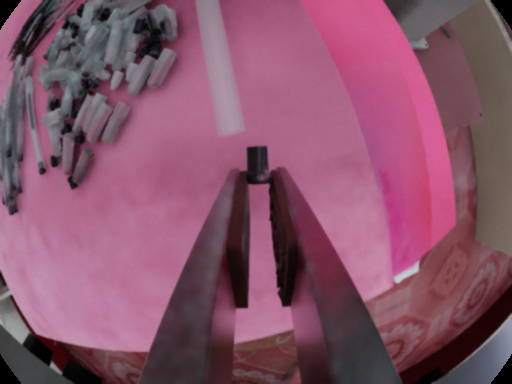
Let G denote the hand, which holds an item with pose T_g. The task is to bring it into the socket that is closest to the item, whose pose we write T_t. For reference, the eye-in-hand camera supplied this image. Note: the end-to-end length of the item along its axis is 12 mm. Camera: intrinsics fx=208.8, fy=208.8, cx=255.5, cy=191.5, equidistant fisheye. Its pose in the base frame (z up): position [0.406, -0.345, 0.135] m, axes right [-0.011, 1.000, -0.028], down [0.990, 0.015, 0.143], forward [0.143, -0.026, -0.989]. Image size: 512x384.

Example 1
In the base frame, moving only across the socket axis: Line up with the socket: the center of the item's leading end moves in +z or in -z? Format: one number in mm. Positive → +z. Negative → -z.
-3

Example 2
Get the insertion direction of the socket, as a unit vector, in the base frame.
[-0.98, -0.21, 0.03]

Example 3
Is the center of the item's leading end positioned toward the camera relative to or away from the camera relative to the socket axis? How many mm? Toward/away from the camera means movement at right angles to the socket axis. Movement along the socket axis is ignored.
Unclear from this view: probably between 7 mm toward and 3 mm away. I'd look again from closer, or from another side.

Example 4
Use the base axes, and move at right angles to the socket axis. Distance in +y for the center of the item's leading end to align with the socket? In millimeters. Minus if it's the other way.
-7

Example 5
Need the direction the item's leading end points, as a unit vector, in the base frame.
[-1.00, -0.06, 0.01]

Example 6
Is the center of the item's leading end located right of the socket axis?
yes

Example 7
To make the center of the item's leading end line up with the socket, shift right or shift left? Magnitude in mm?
left, 7 mm

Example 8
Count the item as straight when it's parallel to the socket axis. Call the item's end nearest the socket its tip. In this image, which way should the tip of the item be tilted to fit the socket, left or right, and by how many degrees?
Left, 9 degrees
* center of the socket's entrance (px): (232, 132)
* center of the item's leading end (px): (256, 147)
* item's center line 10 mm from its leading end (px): (258, 177)
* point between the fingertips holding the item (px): (258, 196)
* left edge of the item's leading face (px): (246, 147)
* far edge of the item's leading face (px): (256, 147)
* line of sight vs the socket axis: 82 degrees
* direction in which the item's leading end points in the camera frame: [-0.05, -0.99, -0.15]
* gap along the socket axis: 7 mm
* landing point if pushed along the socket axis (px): (252, 127)
